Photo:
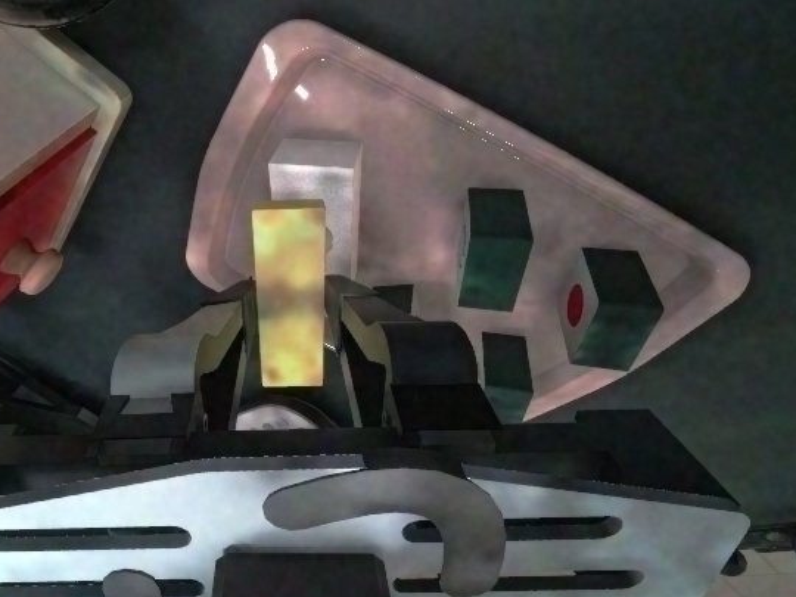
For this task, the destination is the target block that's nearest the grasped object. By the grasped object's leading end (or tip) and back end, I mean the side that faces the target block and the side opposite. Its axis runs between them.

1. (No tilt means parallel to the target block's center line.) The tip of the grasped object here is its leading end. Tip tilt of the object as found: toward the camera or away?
As found, the tip is tilted 17° away from the camera.

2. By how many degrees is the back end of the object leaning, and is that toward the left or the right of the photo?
10°, toward the right.
